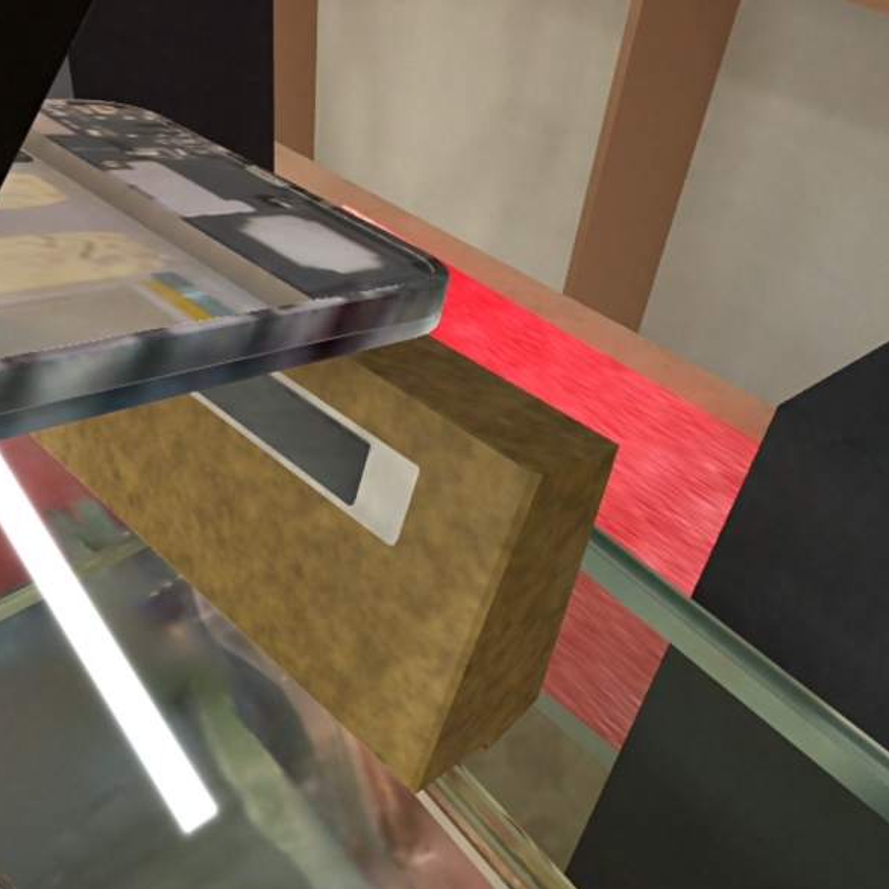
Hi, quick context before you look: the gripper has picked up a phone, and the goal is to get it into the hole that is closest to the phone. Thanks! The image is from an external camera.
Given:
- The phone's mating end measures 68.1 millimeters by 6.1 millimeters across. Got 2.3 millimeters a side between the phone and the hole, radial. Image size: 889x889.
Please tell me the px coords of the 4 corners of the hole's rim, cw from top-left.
(84, 246), (371, 444), (353, 508), (79, 303)
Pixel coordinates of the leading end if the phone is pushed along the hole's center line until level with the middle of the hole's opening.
(307, 200)
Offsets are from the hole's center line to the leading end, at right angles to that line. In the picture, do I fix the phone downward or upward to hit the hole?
Fix it downward in the picture.
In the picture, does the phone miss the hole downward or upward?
It misses upward in the picture.
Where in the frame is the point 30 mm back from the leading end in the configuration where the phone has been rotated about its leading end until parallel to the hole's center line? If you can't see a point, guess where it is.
(65, 194)
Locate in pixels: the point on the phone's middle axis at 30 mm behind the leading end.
(62, 217)
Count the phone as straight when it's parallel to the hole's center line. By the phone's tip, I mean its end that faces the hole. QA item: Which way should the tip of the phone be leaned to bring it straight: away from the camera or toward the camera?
The tip should be leaned 2.7° away from the camera.
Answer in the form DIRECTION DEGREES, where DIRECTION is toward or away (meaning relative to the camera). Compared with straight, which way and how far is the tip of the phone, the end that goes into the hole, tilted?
toward 2.7
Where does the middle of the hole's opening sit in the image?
(204, 363)
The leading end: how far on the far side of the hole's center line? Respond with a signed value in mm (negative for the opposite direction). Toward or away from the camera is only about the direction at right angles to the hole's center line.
-27.1
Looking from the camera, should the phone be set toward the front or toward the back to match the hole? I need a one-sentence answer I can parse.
It should be set toward the back.
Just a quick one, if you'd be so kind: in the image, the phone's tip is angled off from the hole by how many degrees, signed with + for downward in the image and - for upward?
-4.2°
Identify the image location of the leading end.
(279, 199)
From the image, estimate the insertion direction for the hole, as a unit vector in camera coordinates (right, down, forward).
[0.65, -0.22, 0.73]
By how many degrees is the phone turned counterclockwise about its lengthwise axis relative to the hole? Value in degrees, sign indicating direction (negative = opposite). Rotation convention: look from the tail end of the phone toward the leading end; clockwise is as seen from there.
0.2
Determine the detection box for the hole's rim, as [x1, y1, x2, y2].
[79, 246, 371, 508]
